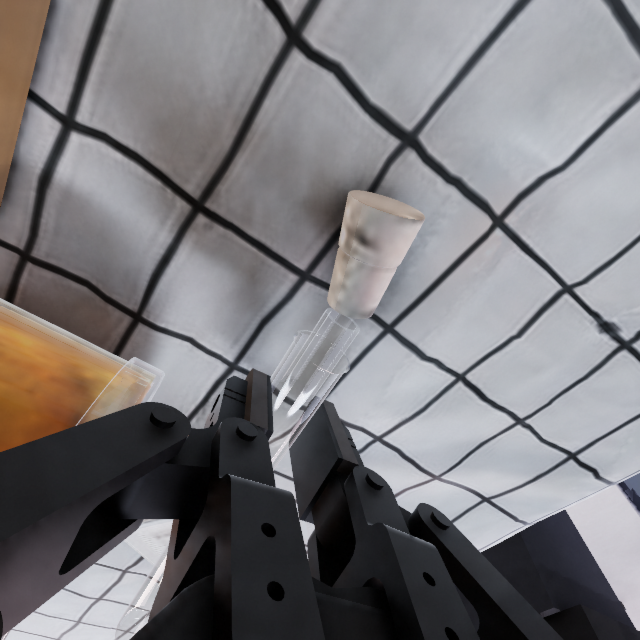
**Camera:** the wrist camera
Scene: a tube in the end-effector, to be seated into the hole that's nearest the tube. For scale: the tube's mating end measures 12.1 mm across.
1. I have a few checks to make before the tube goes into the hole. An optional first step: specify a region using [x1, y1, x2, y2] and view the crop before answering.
[250, 250, 410, 410]
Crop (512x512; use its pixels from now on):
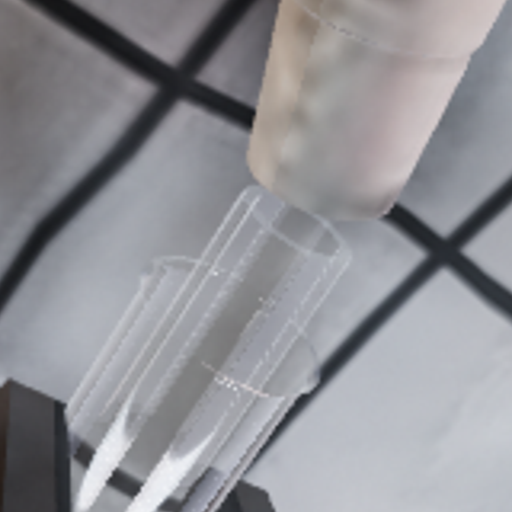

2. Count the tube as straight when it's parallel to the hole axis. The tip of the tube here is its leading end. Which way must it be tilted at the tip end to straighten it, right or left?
left

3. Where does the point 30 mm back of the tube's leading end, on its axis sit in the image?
(148, 446)

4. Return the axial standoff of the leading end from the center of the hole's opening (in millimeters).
4 mm

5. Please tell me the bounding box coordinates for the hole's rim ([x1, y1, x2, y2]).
[252, 143, 384, 218]

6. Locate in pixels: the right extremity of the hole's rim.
(385, 203)

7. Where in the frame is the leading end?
(297, 224)

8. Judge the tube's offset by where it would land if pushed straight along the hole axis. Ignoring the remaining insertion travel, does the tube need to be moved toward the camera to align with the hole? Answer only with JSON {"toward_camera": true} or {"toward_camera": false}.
{"toward_camera": false}

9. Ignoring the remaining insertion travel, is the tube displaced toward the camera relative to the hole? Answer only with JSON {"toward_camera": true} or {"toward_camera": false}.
{"toward_camera": true}

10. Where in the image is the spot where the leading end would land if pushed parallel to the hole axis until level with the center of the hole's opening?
(311, 186)

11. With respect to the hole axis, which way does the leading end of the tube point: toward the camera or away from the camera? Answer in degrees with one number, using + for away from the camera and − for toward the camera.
9

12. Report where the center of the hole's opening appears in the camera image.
(319, 179)

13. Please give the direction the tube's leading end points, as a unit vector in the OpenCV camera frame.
[0.50, -0.79, -0.36]
